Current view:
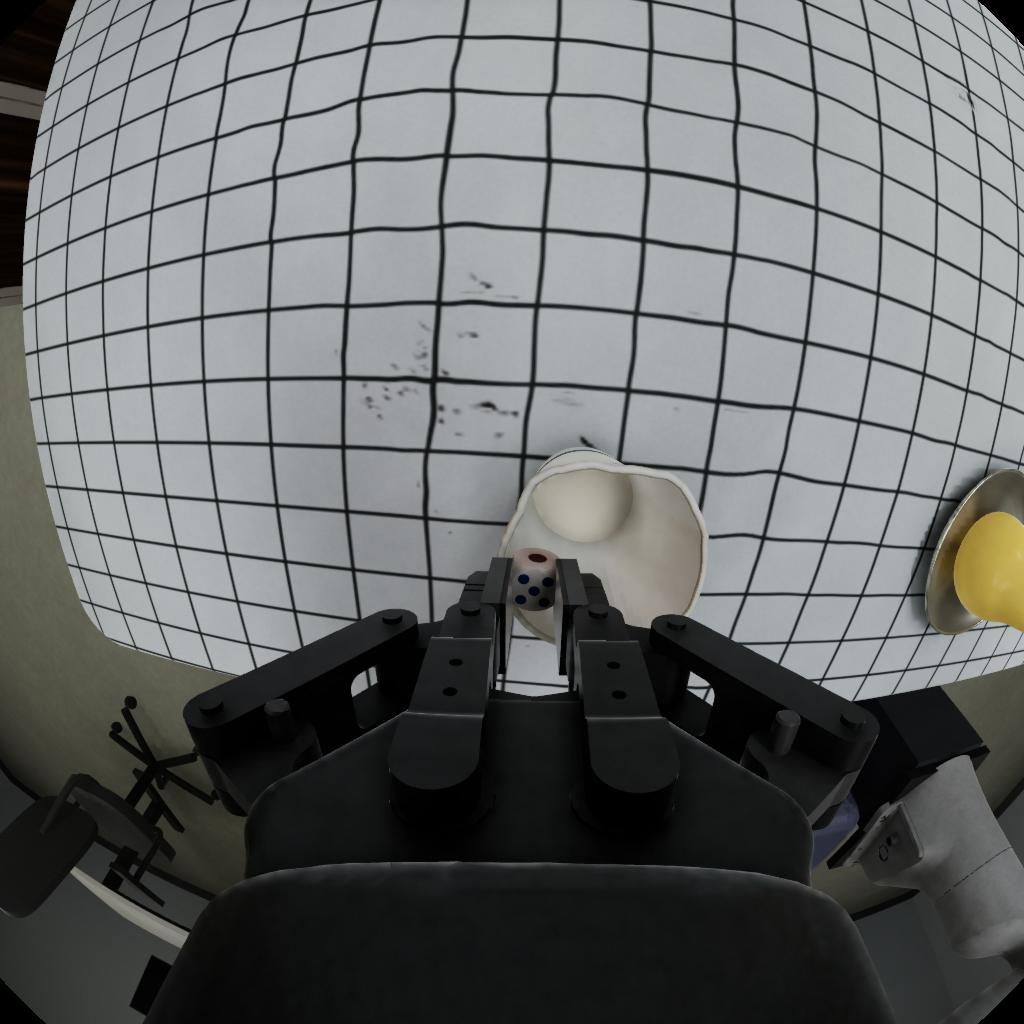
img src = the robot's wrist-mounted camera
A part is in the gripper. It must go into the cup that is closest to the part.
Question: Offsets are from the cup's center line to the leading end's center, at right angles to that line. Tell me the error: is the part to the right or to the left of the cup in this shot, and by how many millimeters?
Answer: To the left, 26.4 millimeters

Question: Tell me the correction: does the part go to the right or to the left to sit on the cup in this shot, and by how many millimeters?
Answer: To the right, 26.4 millimeters
